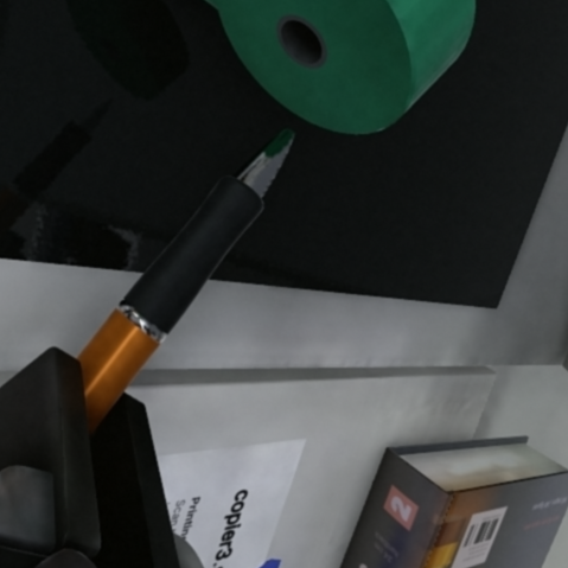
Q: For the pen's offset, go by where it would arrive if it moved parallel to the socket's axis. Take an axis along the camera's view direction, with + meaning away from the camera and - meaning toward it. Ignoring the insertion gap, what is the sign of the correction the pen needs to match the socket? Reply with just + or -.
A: -
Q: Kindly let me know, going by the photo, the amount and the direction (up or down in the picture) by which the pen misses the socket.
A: Down, 12.9 mm
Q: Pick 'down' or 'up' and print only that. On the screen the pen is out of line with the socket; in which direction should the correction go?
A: up
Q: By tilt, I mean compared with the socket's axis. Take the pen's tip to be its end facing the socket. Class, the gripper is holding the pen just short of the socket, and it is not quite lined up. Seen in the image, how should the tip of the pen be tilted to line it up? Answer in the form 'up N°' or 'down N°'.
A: down 7°
